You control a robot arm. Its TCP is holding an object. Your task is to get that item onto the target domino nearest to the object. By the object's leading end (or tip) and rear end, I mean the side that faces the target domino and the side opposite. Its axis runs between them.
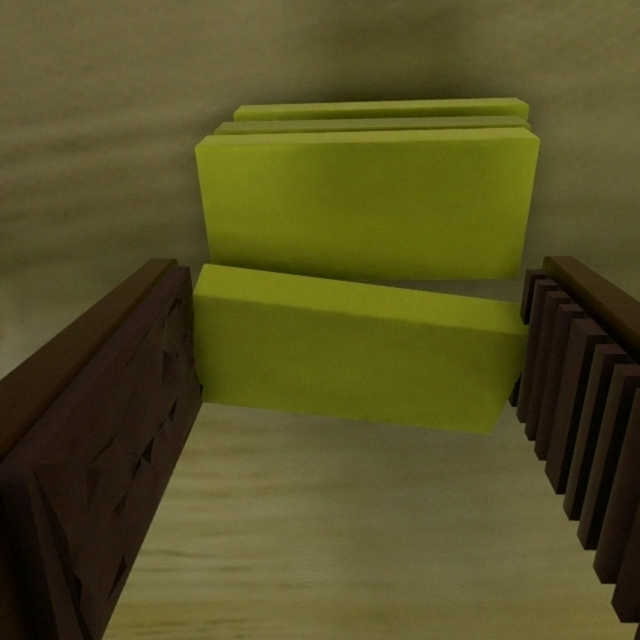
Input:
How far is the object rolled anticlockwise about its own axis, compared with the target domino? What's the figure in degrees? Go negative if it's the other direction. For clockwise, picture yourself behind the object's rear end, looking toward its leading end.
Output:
-10

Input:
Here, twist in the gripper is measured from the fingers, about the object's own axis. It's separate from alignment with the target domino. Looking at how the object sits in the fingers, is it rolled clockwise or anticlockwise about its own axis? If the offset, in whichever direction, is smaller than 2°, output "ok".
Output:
Clockwise

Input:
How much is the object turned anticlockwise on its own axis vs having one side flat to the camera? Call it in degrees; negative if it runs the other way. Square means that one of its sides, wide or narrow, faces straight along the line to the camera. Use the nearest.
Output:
-11

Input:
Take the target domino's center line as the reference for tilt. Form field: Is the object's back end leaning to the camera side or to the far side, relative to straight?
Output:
The back end leans 9° to the far side.

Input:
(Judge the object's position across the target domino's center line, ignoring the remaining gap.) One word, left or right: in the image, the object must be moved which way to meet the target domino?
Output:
right

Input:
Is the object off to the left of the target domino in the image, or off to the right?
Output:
It's off to the left.

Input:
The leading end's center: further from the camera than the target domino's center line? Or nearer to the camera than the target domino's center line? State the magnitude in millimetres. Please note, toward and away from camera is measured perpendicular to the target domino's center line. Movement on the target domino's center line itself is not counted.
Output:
17.5 mm further

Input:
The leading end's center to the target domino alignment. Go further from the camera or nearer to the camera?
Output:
Nearer

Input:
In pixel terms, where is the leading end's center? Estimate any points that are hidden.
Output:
(355, 337)

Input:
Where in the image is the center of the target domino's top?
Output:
(364, 216)

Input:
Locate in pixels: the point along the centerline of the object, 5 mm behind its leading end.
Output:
(355, 360)

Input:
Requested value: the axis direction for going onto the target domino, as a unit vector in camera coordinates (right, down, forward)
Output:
[0.04, -0.50, 0.87]

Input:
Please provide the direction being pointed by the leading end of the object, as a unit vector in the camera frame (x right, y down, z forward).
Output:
[0.03, -0.62, 0.78]

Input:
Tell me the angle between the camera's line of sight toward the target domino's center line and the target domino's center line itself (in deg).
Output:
19

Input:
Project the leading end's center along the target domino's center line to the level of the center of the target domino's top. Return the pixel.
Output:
(354, 325)

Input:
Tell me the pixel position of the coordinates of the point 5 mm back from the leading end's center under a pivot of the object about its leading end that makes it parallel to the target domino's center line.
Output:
(355, 355)
